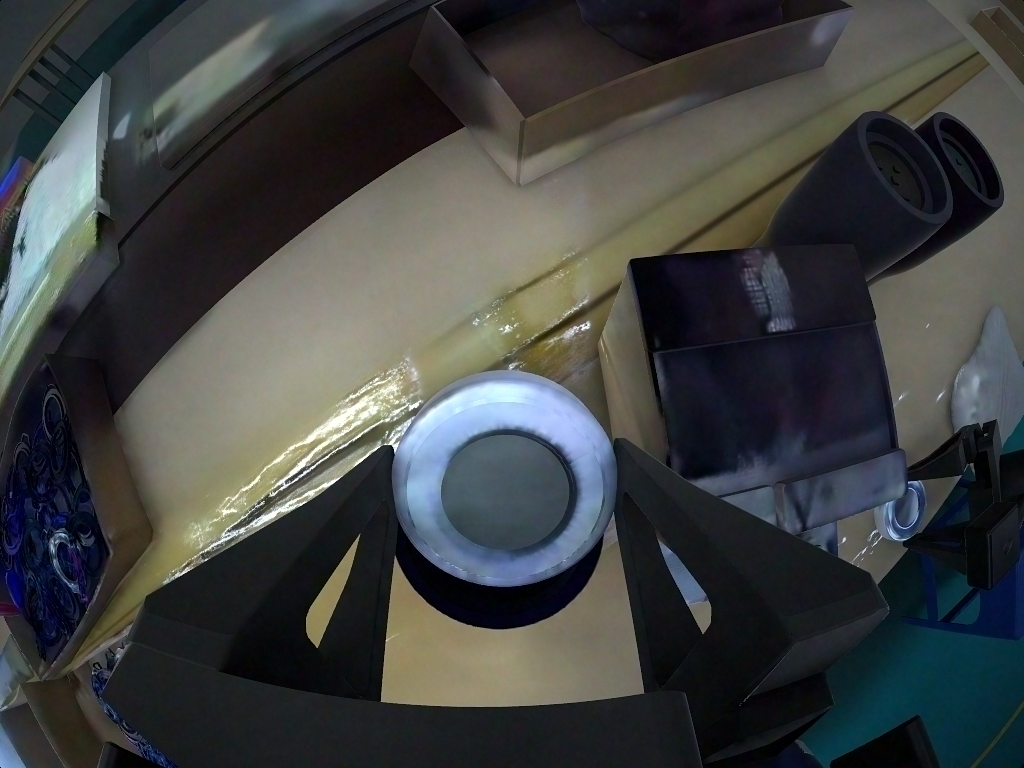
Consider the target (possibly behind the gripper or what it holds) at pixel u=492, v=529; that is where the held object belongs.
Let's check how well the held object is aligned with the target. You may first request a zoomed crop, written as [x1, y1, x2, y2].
[230, 228, 770, 768]
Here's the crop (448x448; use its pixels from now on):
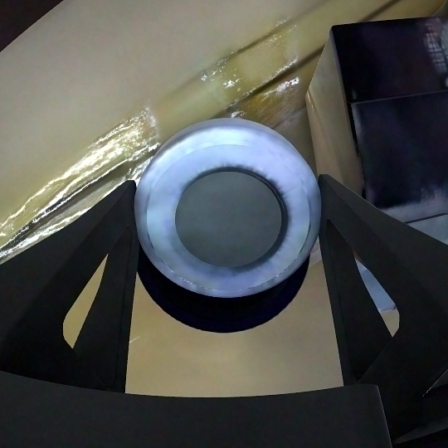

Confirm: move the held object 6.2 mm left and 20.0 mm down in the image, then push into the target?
No. Swing the held object's tail end 6.8 deg left and 19.5 deg up in the image, pivoting on its leading end. Then make that move, and guide it straight in.

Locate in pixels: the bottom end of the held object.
(227, 204)

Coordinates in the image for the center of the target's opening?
(218, 250)

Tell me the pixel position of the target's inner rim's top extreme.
(218, 174)

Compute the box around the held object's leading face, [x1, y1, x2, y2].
[141, 117, 313, 276]

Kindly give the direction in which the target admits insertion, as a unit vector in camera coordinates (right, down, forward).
[0.09, 0.15, 0.98]

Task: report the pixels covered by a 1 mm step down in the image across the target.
2.4

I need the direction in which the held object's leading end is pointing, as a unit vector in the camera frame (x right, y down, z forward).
[-0.03, -0.19, 0.98]

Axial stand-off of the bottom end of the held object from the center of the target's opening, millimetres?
Hard to tell from nearly end-on: probably 12 to 28 mm. A side view would help.

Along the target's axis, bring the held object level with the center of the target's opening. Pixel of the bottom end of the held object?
(233, 201)
